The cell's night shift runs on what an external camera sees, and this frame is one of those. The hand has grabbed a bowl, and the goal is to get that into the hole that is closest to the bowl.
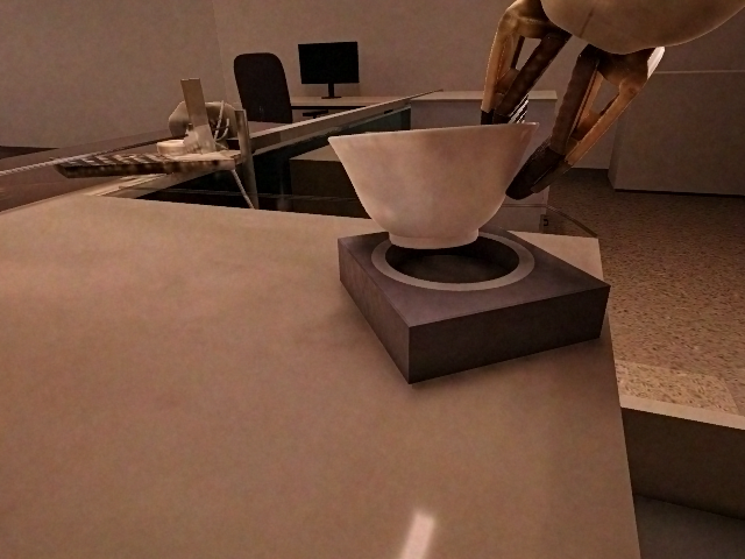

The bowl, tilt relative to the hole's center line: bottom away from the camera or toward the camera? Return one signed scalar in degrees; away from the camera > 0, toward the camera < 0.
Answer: -8

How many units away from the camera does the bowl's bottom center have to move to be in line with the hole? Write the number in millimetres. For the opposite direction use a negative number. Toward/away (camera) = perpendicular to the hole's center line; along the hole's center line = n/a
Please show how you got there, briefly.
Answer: Bottom at [433, 239], hole at [450, 255]
Gap along the axis ≈ 6.2 mm
Pushed straight in, it lands at [433, 247]
Its miss has a component of 6.7 px away from the camera
Scale that way ≈ 0.57 px/mm
Offset = 6.7 / 0.57 = 11.8 mm
Answer: -11.8

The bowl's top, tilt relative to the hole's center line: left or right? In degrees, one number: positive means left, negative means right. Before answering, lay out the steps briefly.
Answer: Bottom at [433, 239]
50 mm back along its center line: [431, 160]
If it were straight, that would be at [435, 161]
The difference has a component of 4.9 px left
At about 1.64 px/mm, that's 4.9 / 1.64 = 3.0 mm
Its top leans asin(3.0 / 50) = 3° that way, so its bottom points right
Answer: 3
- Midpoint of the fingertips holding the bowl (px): [502, 185]
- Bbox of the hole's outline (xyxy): [385, 233, 519, 283]
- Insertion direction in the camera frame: [0.03, 0.90, 0.43]
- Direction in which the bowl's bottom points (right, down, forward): [0.07, 0.95, 0.29]
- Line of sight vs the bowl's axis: 78°
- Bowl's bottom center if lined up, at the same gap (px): [451, 245]
